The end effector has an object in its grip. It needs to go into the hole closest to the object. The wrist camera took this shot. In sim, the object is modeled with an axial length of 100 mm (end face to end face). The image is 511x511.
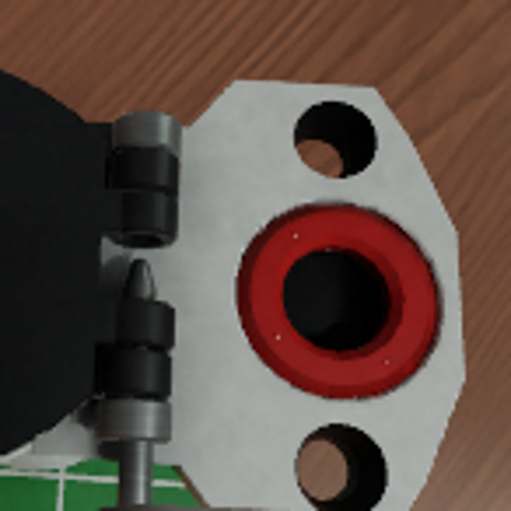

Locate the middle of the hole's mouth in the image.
[141, 240]
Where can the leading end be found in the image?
[140, 258]
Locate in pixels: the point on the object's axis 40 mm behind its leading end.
[134, 483]
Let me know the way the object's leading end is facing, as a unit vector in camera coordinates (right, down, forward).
[0.05, -0.97, 0.24]
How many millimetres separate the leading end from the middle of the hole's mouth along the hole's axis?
3 mm
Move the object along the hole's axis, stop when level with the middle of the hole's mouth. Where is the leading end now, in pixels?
[141, 242]
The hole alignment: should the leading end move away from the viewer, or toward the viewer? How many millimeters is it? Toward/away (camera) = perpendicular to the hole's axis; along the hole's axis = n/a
Can't tell exactly from this view: probably between 3 mm toward and 7 mm away. I'd look again from closer, or from another side.
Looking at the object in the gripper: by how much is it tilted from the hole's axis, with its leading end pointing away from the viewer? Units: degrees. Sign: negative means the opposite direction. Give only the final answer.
+0.5
